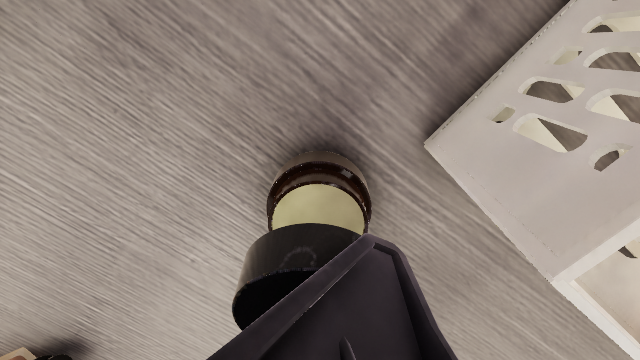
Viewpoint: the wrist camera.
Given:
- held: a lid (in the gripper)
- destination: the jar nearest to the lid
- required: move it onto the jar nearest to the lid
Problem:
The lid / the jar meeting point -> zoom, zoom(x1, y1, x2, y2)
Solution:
zoom(190, 90, 440, 340)
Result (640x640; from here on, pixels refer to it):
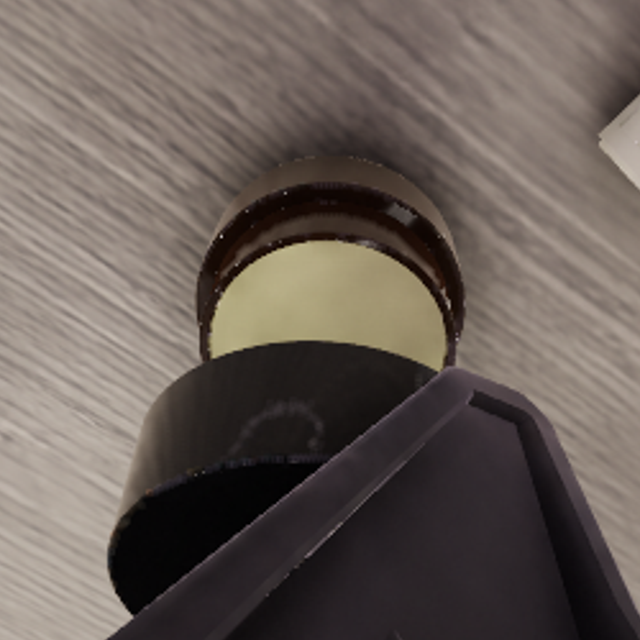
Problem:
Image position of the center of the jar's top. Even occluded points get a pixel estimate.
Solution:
(327, 351)
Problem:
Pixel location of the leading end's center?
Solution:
(320, 468)
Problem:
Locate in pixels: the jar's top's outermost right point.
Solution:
(457, 359)
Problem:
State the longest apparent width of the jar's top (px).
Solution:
257
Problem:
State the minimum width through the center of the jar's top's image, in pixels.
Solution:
223
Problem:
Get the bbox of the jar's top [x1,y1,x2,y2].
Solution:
[199, 232, 456, 456]
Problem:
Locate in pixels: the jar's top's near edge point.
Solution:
(335, 231)
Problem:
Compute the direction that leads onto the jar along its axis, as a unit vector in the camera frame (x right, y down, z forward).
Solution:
[0.03, -0.38, 0.92]
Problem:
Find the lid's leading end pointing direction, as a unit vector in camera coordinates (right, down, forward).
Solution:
[0.04, -0.61, 0.79]
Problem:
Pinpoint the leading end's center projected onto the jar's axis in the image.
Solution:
(320, 468)
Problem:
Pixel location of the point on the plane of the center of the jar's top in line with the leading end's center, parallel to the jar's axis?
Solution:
(327, 351)
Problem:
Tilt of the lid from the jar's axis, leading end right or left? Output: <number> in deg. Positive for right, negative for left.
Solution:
0
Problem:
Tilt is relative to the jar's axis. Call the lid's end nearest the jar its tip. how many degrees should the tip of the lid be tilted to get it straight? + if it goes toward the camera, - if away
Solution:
-15°
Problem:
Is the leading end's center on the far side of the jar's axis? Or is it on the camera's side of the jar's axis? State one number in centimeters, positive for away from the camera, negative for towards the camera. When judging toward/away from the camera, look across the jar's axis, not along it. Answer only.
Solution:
0.01
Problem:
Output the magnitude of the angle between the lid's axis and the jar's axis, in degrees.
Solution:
15
